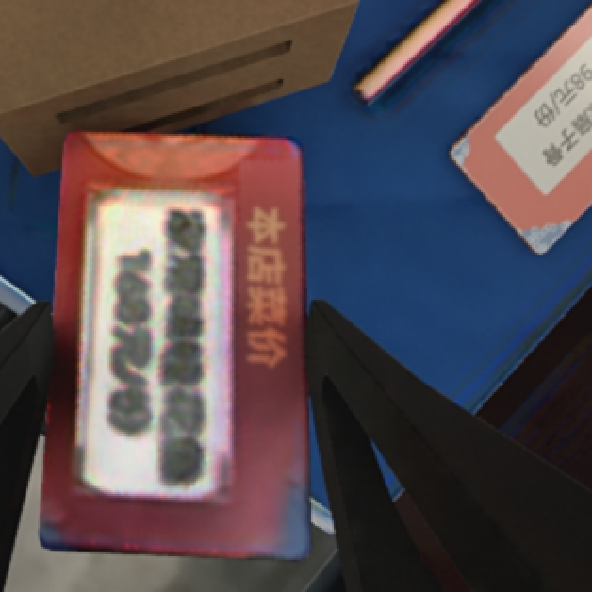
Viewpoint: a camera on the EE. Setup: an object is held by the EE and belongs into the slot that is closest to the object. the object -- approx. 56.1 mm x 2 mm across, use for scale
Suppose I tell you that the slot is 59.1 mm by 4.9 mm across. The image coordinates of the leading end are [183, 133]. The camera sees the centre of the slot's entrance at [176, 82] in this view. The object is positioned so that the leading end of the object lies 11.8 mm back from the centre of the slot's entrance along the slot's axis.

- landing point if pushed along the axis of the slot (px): [167, 93]
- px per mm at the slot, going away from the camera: 2.2
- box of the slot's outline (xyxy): [54, 39, 292, 125]

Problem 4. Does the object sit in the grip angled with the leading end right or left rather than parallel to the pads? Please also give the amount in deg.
0°

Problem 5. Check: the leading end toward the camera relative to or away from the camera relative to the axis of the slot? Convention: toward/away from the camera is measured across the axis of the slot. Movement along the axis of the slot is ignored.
away

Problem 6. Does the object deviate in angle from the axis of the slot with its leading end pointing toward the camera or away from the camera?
toward

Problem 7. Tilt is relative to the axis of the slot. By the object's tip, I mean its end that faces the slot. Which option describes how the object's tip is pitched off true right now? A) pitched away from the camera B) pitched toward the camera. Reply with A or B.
B
